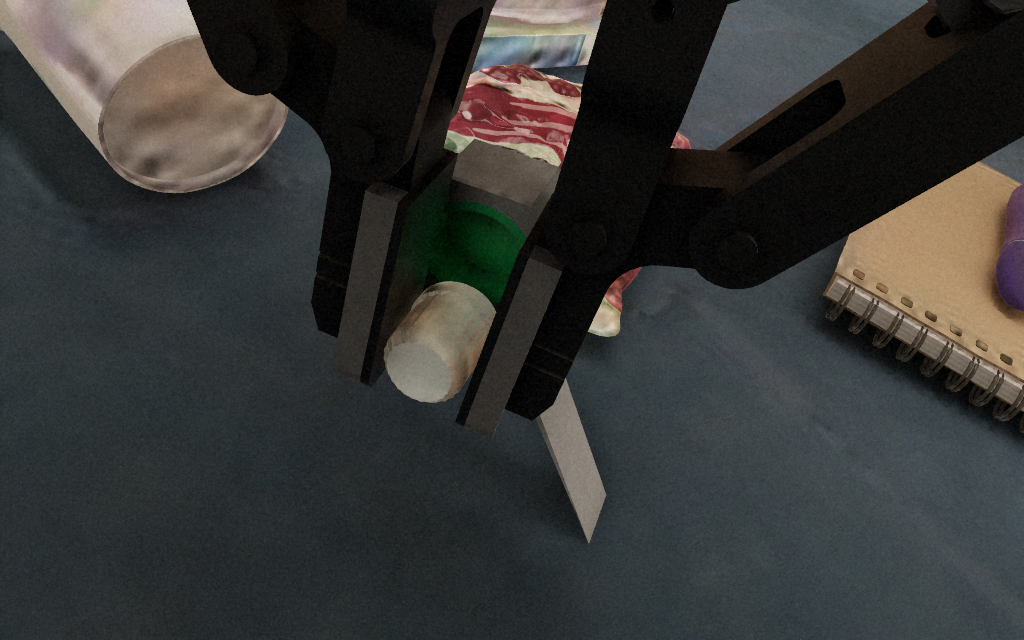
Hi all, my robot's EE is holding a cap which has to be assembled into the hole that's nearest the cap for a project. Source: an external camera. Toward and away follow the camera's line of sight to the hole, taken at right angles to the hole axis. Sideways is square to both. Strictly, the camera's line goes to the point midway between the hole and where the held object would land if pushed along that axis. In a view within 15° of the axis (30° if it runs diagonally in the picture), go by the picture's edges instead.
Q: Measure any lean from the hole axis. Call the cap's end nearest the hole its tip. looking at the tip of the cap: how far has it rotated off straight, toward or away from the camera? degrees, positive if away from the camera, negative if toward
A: +5°
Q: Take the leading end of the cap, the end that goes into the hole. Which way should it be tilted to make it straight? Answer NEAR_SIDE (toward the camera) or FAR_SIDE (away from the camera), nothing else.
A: NEAR_SIDE
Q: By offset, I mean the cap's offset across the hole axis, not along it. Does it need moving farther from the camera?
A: No.
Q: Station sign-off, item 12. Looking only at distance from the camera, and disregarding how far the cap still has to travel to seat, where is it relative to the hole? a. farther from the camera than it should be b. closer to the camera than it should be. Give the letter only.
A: a
